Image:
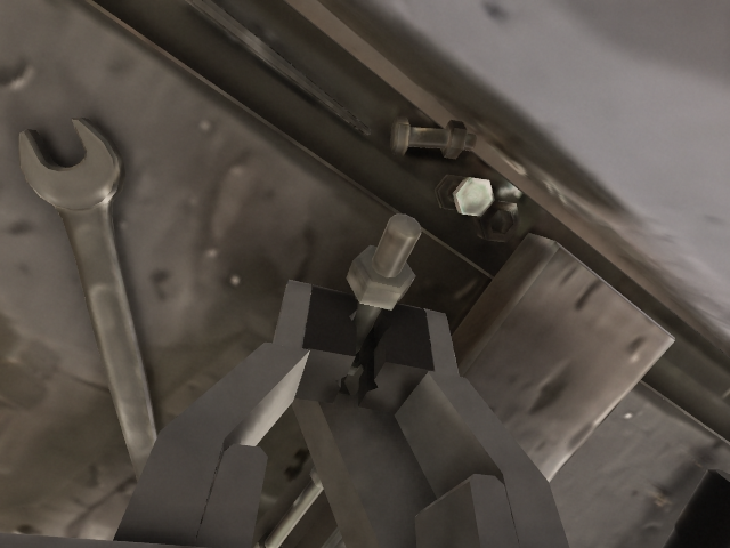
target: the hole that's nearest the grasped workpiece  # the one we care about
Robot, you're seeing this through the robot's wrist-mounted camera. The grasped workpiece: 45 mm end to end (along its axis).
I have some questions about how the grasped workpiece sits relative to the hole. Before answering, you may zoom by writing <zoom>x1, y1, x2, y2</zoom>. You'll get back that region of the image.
<zoom>210, 230, 450, 470</zoom>
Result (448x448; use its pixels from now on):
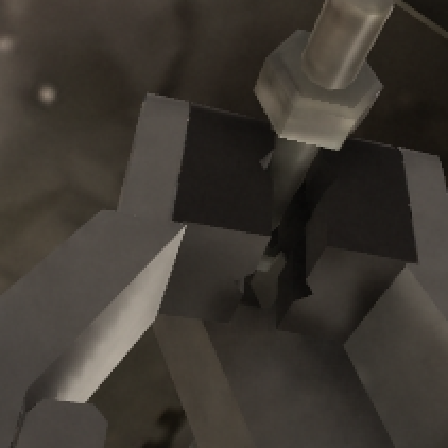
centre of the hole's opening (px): [248, 267]
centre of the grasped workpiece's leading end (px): [246, 233]
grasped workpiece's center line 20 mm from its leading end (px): [288, 147]
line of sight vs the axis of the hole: 33°
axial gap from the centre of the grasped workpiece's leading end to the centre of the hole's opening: 7.1 mm
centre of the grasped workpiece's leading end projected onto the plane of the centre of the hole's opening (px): [234, 260]
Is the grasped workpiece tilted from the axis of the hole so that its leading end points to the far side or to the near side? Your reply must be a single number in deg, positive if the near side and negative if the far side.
-3
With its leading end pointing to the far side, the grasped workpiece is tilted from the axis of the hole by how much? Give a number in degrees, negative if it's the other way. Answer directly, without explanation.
+3
